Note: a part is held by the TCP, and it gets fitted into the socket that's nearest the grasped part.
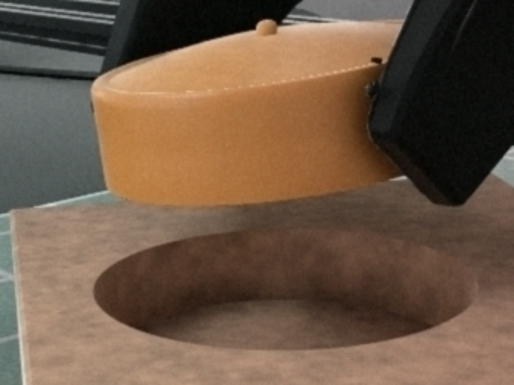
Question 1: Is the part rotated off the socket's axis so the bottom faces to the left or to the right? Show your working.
Bottom at (282, 157)
20 mm back along its center line: (268, 42)
If it were straight, that would be at (281, 41)
The difference has a component of 13.0 px to the left
At about 6.04 px/mm, that's 13.0 / 6.04 = 2.2 mm
Its rear end leans asin(2.2 / 20) = 6° that way, so its bottom points to the right
So: right
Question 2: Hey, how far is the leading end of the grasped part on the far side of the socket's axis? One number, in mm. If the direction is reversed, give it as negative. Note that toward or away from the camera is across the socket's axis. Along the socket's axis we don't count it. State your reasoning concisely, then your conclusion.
Bottom at (282, 157), socket at (280, 281)
Gap along the axis ≈ 18.1 mm
Pushed straight in, it lands at (283, 257)
Its miss has a component of 24.7 px further from the camera
Scale that way ≈ 1.8 px/mm
Offset = 24.7 / 1.8 = 13.7 mm
So: +13.7
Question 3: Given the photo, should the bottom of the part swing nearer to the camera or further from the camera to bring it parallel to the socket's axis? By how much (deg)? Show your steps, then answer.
If it were straight, the part would be seen about 77° from end-on
It's seen about 78° from end-on
Its rear end leans 78 - 77 = 1° further from the camera, so its bottom points nearer to the camera
So: 1° further
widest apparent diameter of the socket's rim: 383 px
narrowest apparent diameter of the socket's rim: 121 px
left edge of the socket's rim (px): (94, 283)
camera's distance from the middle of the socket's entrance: 23.1 cm
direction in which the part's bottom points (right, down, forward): [0.17, 0.95, 0.28]
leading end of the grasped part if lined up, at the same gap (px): (279, 176)
